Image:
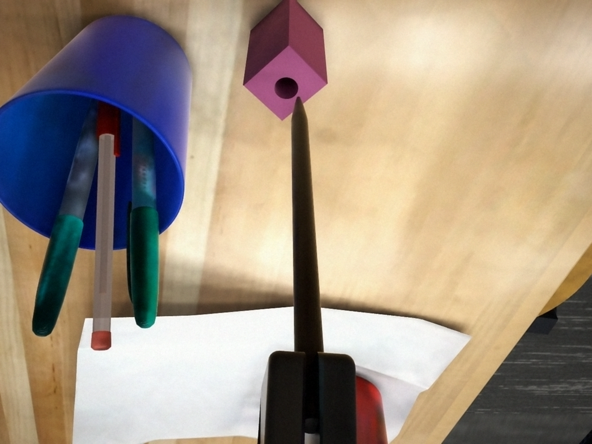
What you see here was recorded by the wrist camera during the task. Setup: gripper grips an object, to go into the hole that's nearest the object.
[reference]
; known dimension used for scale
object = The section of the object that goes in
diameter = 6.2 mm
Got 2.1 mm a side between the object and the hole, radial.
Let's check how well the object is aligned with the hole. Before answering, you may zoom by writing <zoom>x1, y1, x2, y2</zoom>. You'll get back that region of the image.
<zoom>230, 10, 380, 160</zoom>
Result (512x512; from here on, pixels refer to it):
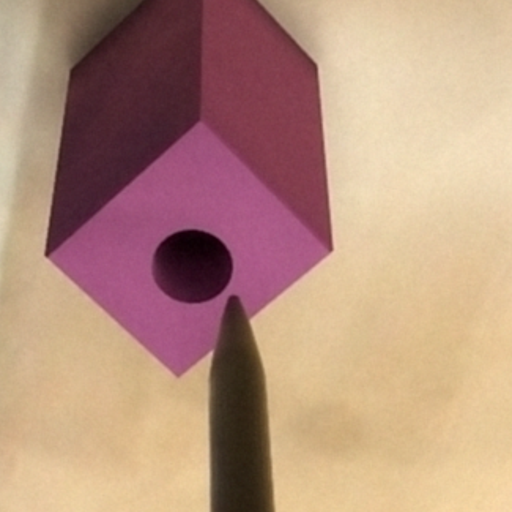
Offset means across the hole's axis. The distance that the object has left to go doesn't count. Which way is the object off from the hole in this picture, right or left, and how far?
Right, 5.1 mm
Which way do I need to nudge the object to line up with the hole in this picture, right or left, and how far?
Left, 5.1 mm
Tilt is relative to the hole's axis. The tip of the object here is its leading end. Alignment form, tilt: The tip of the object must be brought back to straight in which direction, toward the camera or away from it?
The tip must be brought back 6.6° toward the camera.
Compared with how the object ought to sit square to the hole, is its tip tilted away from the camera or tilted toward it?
Away from the camera
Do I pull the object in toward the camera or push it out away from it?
Push it out away from the camera, 9.5 mm.
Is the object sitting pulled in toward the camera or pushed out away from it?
Pulled in toward the camera, 9.5 mm.
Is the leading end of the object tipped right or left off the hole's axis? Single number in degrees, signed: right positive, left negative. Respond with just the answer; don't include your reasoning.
-0.7
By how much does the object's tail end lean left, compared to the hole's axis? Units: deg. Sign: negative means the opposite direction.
-0.7
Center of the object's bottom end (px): [234, 301]
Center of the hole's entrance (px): [192, 267]
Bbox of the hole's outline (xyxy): [151, 229, 232, 303]
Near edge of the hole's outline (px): [192, 229]
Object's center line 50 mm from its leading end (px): [243, 511]
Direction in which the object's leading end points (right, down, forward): [-0.01, -0.57, 0.82]
